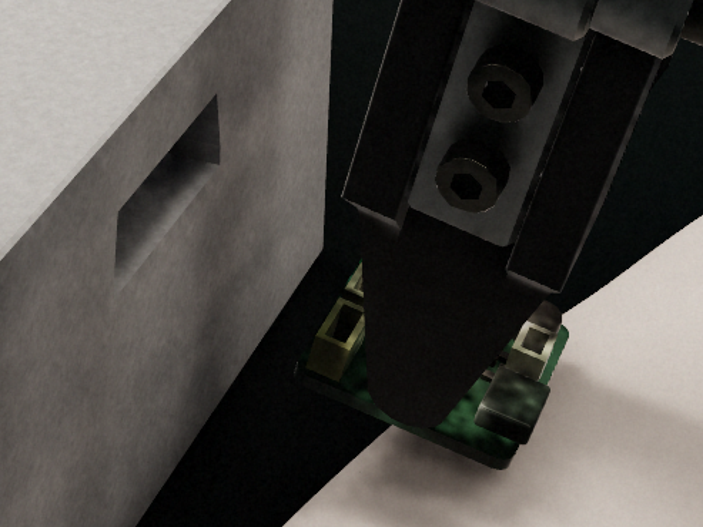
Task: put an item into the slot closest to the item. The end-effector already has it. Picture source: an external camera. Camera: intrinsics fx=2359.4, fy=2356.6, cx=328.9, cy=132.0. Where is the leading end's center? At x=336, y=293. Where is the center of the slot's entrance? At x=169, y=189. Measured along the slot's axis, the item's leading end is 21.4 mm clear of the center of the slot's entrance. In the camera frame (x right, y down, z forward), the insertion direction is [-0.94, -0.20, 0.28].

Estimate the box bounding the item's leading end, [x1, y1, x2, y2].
[292, 217, 378, 374]

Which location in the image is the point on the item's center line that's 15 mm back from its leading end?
x=473, y=351

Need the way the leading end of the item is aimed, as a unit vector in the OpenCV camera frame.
[-0.91, -0.38, 0.15]

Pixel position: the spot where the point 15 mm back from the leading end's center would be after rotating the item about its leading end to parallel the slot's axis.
x=478, y=326

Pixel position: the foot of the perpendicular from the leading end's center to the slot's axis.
x=360, y=233

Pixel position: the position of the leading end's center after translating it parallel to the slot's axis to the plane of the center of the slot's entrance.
x=143, y=247

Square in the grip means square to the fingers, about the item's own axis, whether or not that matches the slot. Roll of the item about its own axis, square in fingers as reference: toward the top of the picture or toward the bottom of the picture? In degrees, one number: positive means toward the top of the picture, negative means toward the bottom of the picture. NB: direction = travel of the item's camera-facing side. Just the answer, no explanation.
7

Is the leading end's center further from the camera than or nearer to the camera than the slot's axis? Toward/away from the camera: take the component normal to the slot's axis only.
Nearer

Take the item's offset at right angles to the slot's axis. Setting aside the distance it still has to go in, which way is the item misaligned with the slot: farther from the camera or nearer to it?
Nearer

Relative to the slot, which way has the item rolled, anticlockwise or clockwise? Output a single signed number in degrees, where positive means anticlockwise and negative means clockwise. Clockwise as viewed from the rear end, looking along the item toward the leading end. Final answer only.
0

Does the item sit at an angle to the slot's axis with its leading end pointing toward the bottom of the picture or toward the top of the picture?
Up

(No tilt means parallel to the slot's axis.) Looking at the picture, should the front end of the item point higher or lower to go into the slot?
lower

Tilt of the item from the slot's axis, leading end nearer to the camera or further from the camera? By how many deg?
8° nearer

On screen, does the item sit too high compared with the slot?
No

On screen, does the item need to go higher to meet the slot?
Yes
